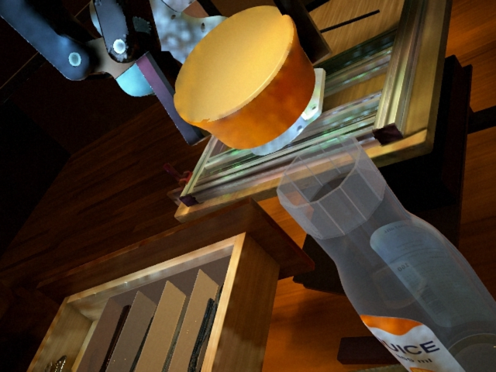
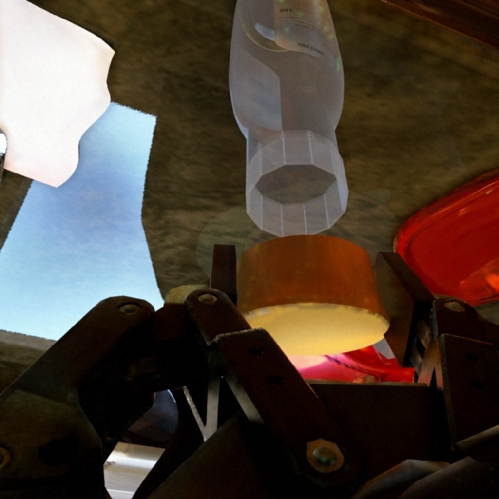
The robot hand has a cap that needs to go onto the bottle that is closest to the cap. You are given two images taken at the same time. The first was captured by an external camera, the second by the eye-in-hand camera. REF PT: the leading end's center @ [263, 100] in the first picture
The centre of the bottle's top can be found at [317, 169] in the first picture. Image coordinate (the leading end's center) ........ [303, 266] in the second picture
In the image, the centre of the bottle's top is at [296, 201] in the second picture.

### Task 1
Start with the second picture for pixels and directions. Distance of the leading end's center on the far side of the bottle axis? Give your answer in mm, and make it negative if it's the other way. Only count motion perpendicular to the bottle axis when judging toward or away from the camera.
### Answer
-3
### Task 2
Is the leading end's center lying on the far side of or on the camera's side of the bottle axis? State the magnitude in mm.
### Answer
3 mm to the camera's side
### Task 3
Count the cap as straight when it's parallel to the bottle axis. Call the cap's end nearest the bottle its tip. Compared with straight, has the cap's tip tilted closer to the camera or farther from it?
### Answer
Closer to the camera.
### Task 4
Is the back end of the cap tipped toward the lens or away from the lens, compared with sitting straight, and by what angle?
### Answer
Away from the lens, 15.0°
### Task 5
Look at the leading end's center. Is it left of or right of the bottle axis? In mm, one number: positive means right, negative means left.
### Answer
0
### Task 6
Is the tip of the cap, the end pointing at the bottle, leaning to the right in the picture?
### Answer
Yes
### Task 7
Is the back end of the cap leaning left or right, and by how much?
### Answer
Left, 2.1°
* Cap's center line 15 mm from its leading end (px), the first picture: [241, 75]
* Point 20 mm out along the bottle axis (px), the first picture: [290, 135]
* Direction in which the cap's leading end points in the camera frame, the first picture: [0.56, 0.49, 0.67]
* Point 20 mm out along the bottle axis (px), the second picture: [299, 238]
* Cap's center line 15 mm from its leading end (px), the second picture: [305, 308]
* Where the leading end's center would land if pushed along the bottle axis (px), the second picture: [297, 195]
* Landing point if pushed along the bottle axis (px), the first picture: [315, 165]
